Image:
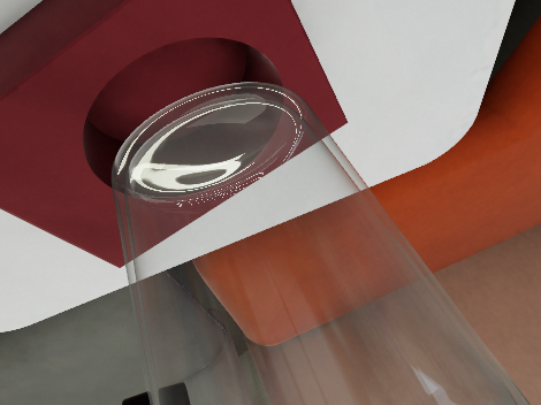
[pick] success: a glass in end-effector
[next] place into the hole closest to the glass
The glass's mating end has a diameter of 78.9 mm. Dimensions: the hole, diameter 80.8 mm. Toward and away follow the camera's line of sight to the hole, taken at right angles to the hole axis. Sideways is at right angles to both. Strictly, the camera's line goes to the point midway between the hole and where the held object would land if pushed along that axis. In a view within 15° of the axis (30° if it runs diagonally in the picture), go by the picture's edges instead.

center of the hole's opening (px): (188, 129)
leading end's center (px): (210, 148)
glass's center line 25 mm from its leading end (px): (235, 209)
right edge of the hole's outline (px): (282, 84)
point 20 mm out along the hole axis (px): (206, 167)
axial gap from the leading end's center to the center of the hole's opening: 7.9 mm
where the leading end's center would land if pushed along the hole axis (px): (203, 134)
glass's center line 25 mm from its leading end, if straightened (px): (237, 202)

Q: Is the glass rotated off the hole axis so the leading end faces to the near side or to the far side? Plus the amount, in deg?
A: near side, 10°

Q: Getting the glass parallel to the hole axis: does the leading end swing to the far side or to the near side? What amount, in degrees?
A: far side, 10°

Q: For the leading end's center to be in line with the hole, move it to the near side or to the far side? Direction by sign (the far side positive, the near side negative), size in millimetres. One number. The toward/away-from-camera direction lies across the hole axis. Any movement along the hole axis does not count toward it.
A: -6.4

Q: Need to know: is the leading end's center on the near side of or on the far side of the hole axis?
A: far side

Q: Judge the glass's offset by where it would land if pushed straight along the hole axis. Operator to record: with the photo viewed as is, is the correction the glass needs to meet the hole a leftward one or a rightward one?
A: Leftward

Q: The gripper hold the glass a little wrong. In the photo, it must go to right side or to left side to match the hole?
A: Left side
